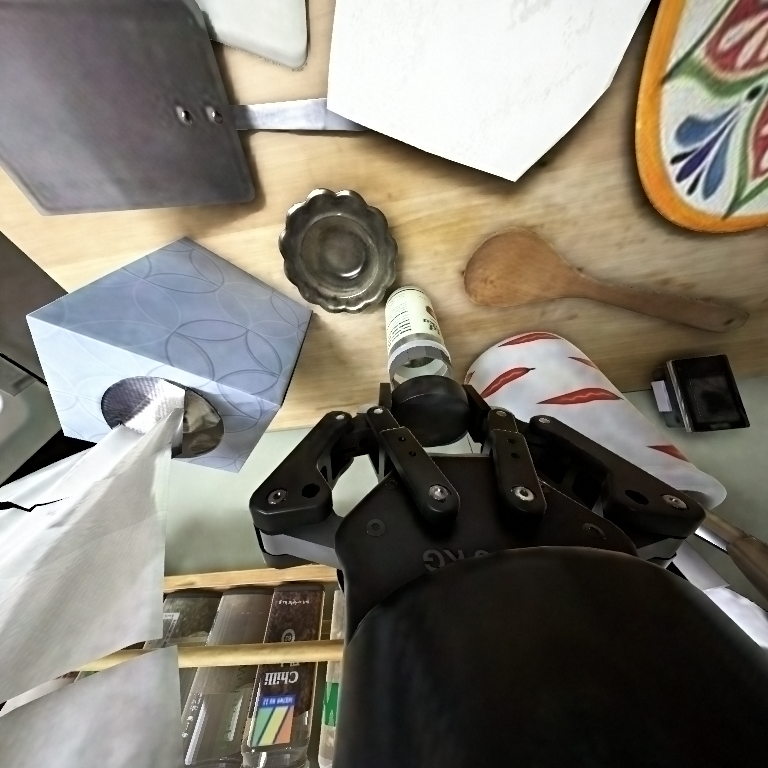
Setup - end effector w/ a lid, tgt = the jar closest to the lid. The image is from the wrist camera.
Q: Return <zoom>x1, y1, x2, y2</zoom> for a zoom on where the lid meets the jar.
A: <zoom>340, 300, 490, 450</zoom>
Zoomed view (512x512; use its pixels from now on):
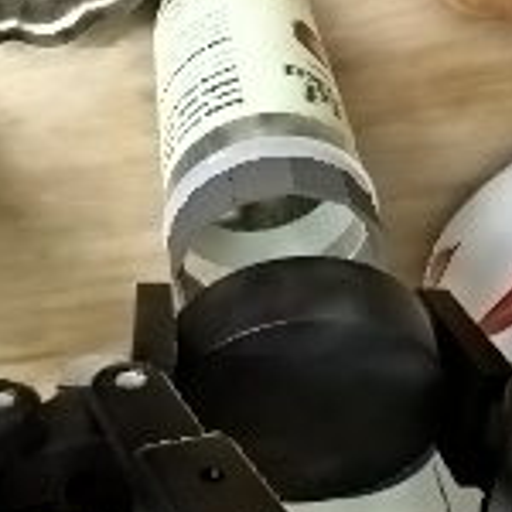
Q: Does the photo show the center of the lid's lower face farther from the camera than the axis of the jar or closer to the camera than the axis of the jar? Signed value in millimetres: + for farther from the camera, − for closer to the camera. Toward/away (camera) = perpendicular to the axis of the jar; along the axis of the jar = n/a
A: -0.2
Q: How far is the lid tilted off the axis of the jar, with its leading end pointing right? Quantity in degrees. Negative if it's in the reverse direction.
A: 1
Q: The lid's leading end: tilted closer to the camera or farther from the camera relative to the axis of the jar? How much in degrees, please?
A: 4° farther
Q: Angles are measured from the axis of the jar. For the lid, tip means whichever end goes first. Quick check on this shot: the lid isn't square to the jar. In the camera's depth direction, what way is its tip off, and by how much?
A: Away from the camera, 4°
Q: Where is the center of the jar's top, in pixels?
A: [278, 273]
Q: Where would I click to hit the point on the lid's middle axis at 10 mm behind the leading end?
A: [301, 398]
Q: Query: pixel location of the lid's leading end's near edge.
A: [274, 257]
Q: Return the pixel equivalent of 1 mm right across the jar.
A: 4.8
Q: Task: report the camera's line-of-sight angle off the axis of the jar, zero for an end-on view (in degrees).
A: 45
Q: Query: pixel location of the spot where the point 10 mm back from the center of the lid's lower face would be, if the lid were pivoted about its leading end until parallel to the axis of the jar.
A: [302, 401]
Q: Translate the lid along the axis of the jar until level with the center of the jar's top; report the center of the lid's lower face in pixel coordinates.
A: [277, 273]
